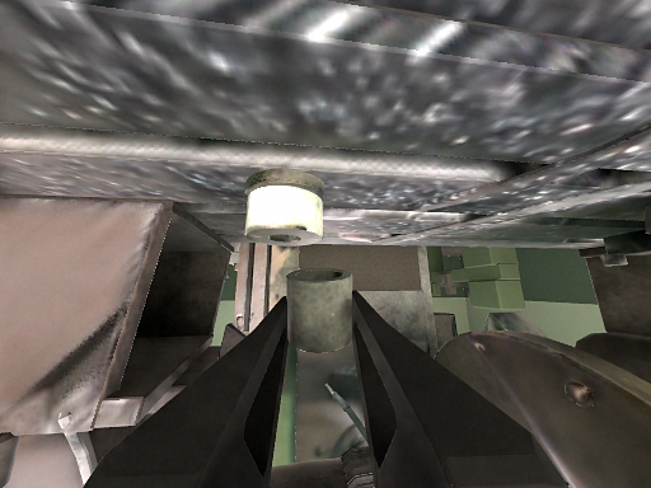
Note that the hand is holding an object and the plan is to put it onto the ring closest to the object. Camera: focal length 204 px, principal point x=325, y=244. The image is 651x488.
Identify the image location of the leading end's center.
x=319, y=273

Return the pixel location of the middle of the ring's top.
x=284, y=238

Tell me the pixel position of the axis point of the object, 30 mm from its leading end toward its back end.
x=320, y=329

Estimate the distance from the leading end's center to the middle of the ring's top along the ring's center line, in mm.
18.7 mm

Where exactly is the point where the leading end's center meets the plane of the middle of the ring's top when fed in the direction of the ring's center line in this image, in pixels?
x=319, y=238

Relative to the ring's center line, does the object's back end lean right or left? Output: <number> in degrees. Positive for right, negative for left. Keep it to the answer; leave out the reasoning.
2

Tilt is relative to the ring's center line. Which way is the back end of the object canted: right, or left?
It's canted right.

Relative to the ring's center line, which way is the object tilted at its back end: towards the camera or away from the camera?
away
